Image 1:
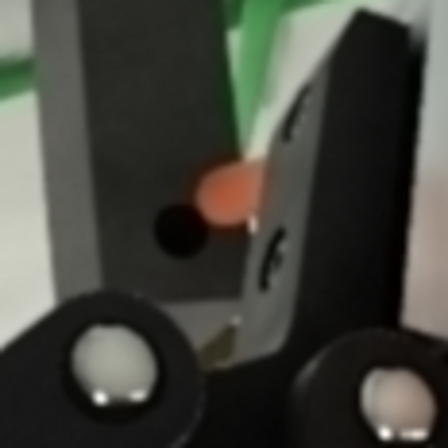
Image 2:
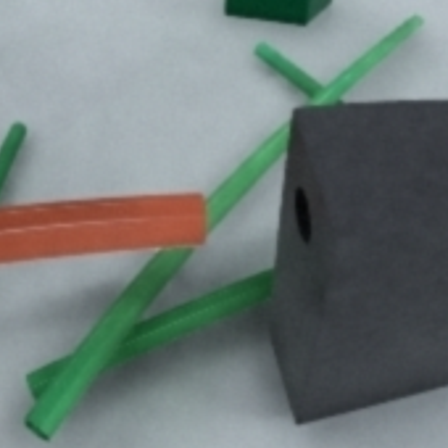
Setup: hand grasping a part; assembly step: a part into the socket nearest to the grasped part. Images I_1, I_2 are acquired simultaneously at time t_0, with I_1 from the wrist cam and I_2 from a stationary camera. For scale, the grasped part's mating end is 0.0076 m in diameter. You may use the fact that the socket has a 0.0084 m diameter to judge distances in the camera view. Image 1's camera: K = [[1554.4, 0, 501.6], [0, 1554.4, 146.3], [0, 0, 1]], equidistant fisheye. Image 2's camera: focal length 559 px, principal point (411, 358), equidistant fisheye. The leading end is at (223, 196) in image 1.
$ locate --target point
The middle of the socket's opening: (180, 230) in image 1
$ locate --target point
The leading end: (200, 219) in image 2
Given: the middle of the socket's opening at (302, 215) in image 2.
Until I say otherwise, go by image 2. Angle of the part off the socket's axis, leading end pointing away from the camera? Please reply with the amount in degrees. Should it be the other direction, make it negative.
10

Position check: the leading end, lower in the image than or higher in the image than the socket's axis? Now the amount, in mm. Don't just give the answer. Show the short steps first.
Leading end at (200, 219), socket at (302, 215)
Gap along the axis ≈ 14.3 mm
Pushed straight in, it lands at (296, 203)
Its miss has a component of 12.3 px up in the image
Scale that way ≈ 6.83 px/mm
Offset = 12.3 / 6.83 = 1.8 mm
Answer: Higher, 1.8 mm

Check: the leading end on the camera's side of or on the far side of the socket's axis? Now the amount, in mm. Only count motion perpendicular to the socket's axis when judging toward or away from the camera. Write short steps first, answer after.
Image 2: leading end at (200, 219), socket at (302, 215)
Image 1: leading end at (223, 196), socket at (180, 230)
Let g be the gap along the axis, d the offset away from image 2's camera, and s the offset downward in image 2
s ≈ -1.8 mm
In image 2 it looks 14.5 mm out along the axis: 0.97 g + 0.23 d = 14.5
In image 1 it looks 7.5 mm out along the axis: 0.34 g + 0.93 d - 0.12 s = 7.5
Solving: g = 14.3 mm, d = 2.6 mm
Answer: Far side, 2.6 mm

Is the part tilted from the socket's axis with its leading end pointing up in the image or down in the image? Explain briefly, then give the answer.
Leading end at (200, 219)
20 mm back along its center line: (61, 229)
If it were straight, that would be at (65, 247)
The difference has a component of 17.8 px up in the image
At about 7.28 px/mm, that's 17.8 / 7.28 = 2.4 mm
Its tail end leans asin(2.4 / 20) = 7° that way, so its leading end points down in the image
Answer: Down
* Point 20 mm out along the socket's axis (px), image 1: (213, 192)
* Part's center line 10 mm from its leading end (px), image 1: (243, 191)
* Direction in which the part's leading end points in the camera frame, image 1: [-0.43, 0.10, 0.90]
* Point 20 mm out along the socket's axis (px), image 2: (163, 239)
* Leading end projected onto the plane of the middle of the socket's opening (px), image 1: (199, 223)
